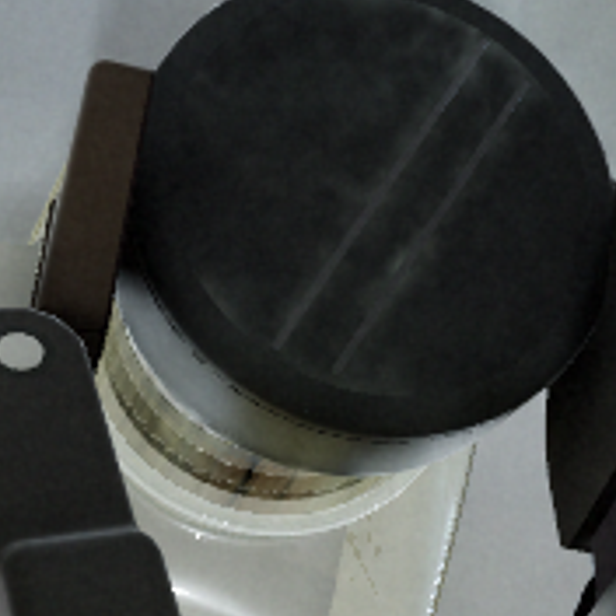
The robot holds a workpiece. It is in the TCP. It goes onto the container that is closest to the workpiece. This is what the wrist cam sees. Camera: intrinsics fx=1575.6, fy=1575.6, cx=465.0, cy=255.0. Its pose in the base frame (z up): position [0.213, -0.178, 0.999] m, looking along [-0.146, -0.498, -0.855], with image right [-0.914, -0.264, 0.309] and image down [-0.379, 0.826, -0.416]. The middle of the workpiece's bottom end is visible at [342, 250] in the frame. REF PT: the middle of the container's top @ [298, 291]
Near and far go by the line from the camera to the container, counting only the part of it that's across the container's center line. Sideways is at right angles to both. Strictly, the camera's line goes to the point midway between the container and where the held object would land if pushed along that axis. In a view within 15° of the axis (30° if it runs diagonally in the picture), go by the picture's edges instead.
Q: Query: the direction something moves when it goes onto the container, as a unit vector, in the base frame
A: [0.00, 0.00, -1.00]
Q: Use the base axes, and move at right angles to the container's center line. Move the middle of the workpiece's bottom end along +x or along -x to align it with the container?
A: +x
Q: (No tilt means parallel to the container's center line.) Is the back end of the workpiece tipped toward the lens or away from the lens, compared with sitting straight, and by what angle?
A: Toward the lens, 3.6°
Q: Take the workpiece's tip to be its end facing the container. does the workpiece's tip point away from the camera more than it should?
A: yes
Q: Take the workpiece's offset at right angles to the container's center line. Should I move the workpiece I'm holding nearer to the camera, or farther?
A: I should move it farther.
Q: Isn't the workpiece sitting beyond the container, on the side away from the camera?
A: No
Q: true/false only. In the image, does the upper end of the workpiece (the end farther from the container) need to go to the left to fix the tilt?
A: true
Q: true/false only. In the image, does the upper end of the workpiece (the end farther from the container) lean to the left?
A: false
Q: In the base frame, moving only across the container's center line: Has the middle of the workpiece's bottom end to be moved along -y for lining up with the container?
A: Yes
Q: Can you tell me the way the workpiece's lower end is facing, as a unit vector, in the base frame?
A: [0.02, -0.07, -1.00]
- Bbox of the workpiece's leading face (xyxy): [106, 44, 559, 478]
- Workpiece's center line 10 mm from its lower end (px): [364, 218]
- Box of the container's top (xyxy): [106, 126, 474, 472]
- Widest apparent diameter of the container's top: 375 px
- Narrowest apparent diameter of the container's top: 334 px
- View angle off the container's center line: 26.9°
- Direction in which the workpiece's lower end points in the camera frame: [-0.31, 0.35, 0.88]
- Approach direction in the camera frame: [-0.31, 0.42, 0.86]
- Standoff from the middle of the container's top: 21.1 mm
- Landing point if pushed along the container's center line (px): [303, 318]
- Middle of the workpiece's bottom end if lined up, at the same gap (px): [336, 221]
